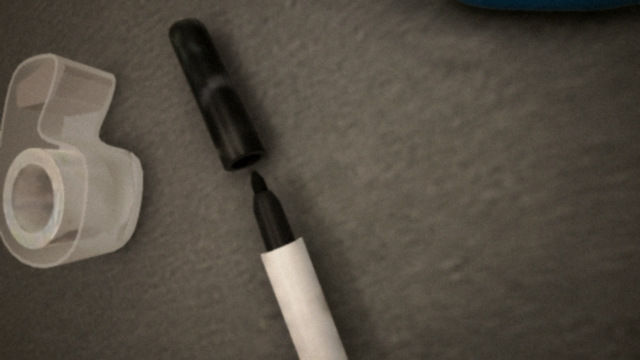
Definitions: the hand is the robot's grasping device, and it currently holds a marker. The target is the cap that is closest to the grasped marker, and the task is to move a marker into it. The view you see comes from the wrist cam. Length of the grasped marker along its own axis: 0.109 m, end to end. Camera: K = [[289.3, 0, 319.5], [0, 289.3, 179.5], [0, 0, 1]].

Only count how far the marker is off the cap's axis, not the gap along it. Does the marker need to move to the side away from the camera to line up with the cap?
Yes
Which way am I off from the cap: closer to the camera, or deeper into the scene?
Closer to the camera.
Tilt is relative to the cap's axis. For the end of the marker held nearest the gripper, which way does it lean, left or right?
left
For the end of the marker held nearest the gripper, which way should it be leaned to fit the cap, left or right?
right
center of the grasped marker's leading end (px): (253, 171)
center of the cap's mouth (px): (246, 161)
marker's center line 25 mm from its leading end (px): (285, 252)
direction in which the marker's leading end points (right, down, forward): [-0.38, -0.91, 0.13]
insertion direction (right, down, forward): [-0.44, -0.89, 0.12]
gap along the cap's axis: 6.2 mm
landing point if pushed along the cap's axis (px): (244, 152)
